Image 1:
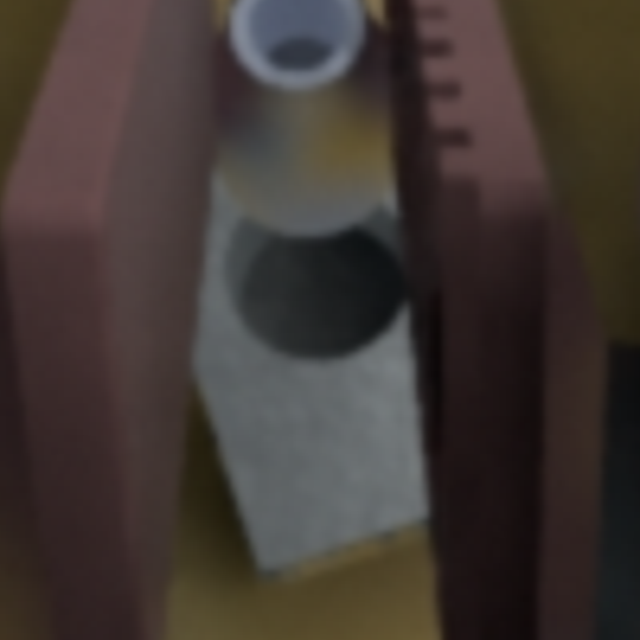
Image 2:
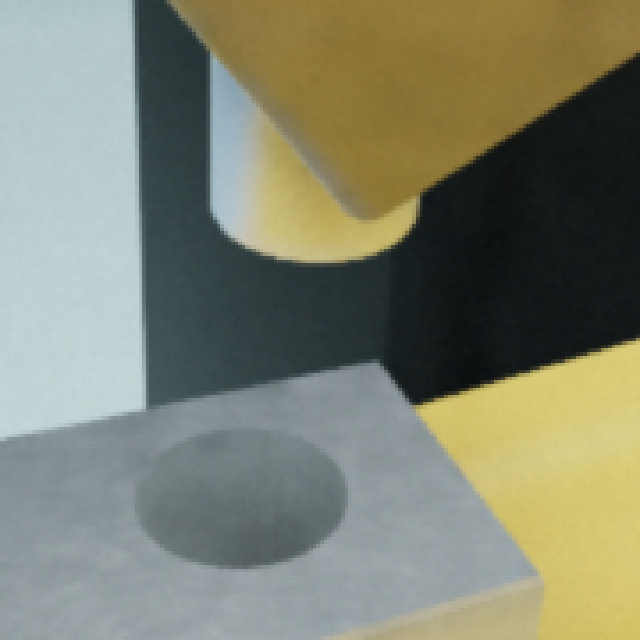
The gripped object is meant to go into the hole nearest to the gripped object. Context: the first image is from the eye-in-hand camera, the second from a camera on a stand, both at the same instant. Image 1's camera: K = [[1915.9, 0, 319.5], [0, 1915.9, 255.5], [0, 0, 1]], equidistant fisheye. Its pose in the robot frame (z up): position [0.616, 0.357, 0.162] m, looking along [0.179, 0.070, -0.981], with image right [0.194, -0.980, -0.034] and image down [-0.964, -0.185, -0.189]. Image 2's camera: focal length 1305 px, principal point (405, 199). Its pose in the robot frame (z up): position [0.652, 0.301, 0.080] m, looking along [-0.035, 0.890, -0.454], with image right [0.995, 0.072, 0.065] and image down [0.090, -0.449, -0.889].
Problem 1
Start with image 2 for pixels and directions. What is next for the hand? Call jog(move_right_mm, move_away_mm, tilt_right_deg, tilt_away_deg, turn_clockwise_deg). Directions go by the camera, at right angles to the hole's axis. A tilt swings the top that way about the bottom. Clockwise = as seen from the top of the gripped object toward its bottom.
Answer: jog(-3.9, -0.1, 0, 1, 0)
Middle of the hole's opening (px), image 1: (318, 268)
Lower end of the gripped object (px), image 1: (308, 147)
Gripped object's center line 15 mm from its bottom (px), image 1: (302, 80)
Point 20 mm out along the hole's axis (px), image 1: (307, 210)
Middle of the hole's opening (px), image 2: (242, 493)
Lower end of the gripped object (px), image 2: (314, 212)
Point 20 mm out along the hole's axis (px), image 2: (245, 218)
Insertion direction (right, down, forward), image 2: [-0.06, 0.89, 0.45]
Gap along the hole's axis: 20.5 mm
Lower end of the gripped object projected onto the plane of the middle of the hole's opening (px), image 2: (303, 492)
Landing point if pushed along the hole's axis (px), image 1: (319, 215)
